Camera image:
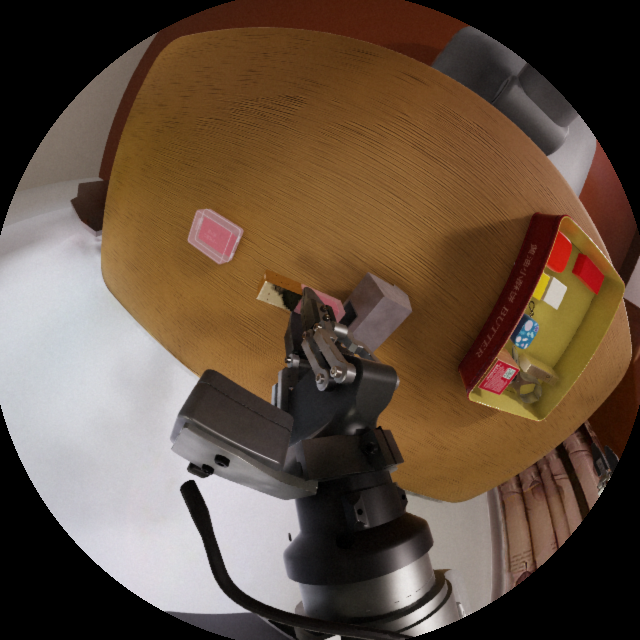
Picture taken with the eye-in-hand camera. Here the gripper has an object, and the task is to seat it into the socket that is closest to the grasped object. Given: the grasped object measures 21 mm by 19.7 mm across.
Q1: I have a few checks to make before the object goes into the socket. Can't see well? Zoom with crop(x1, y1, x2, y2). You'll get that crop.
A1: crop(240, 270, 370, 400)
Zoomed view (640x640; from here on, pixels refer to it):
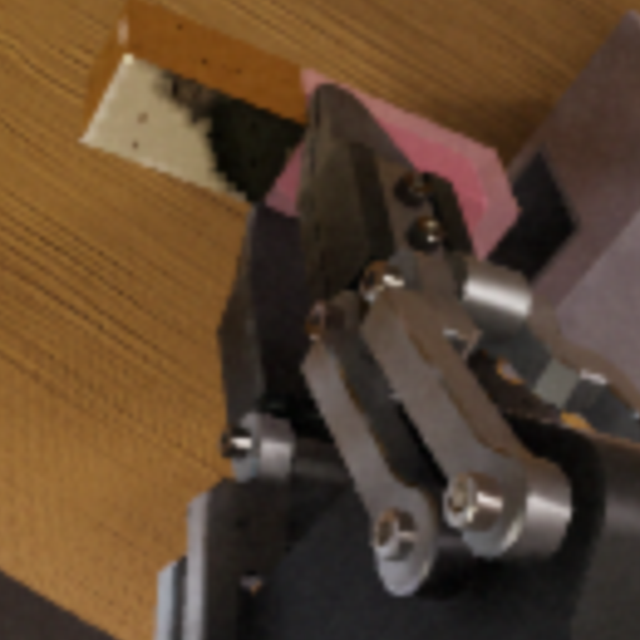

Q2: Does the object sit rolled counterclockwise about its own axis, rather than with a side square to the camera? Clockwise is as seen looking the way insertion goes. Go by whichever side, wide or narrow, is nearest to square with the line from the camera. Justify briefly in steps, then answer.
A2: Across its leading end, its midline runs from (455, 250) to (510, 180)
Square to the camera, that would run from (463, 261) to (500, 170)
So it's rolled about 30° clockwise
So: No

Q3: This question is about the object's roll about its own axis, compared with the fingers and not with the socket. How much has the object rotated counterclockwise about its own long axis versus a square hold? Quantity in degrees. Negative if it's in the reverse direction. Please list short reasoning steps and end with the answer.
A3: Across its leading end, its midline runs from (455, 250) to (510, 180)
Square in the fingers, that would run from (455, 250) to (510, 180)
So it's rolled about 0°
So: 0
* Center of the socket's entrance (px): (523, 230)
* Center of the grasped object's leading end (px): (482, 216)
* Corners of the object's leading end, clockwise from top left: (497, 149), (523, 214), (465, 284), (445, 217)
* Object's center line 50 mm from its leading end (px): (260, 127)
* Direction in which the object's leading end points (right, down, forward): [0.84, 0.31, 0.45]
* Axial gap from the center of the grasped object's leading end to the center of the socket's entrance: 9.4 mm
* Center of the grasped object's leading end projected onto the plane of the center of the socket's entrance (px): (518, 230)
